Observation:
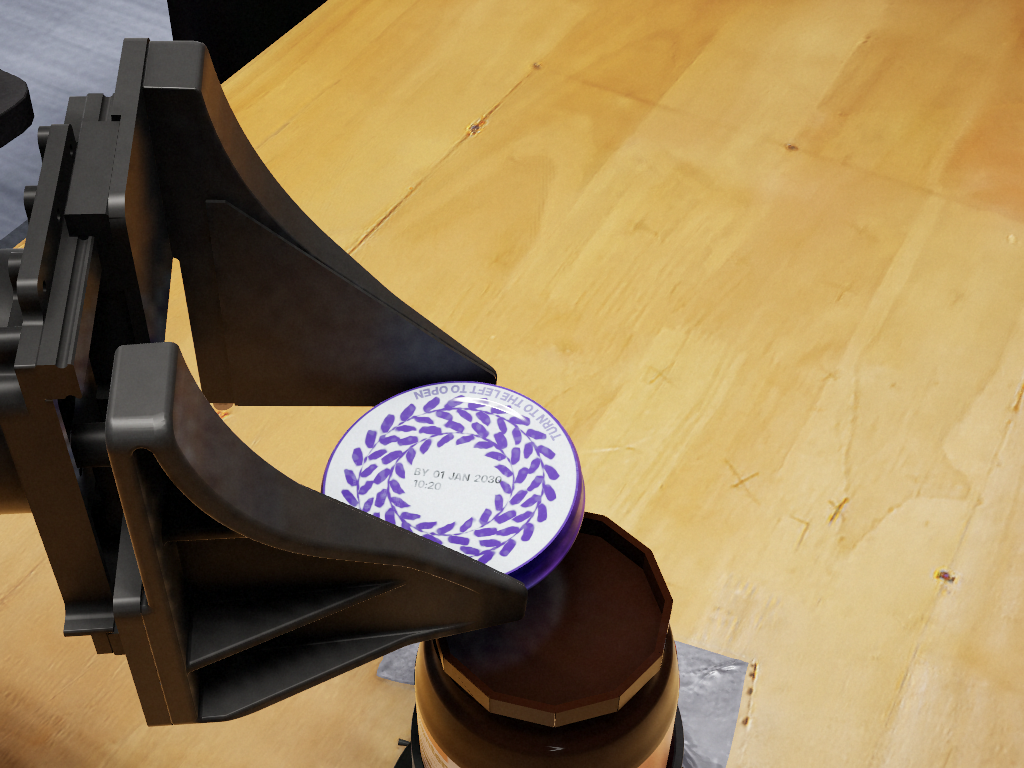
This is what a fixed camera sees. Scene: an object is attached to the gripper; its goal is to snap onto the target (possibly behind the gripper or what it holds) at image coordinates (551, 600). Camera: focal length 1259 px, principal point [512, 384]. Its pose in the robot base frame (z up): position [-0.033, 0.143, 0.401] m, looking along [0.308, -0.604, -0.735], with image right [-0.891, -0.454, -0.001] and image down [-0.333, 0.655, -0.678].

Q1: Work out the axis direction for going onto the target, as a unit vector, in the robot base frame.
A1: [0.00, 0.00, -1.00]
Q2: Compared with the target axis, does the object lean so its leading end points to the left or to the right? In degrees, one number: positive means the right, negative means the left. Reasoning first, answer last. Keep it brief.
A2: Leading end at [453, 499]
10 mm back along its center line: [449, 476]
If it were straight, that would be at [452, 475]
The difference has a component of 2.7 px to the left
At about 4.04 px/mm, that's 2.7 / 4.04 = 0.7 mm
Its tail end leans asin(0.7 / 10) = 4° that way, so its leading end points to the right
Answer: 4
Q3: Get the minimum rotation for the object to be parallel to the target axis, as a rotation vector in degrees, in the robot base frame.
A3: [4, -2, 0]
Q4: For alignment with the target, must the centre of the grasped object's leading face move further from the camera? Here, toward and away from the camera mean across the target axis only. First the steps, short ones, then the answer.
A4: Leading end at [453, 499], target at [551, 600]
Gap along the axis ≈ 11.6 mm
Pushed straight on, it lands at [455, 526]
Its miss has a component of 75.1 px further from the camera
Scale that way ≈ 3.27 px/mm
Offset = 75.1 / 3.27 = 23.0 mm
Answer: No
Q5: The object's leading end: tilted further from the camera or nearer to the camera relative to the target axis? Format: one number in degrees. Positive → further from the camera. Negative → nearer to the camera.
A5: 2
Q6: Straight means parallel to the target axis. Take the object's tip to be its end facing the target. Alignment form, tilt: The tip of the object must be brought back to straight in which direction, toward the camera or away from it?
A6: The tip must be brought back 2° toward the camera.
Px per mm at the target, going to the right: 4.0
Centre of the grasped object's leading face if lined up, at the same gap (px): [552, 574]
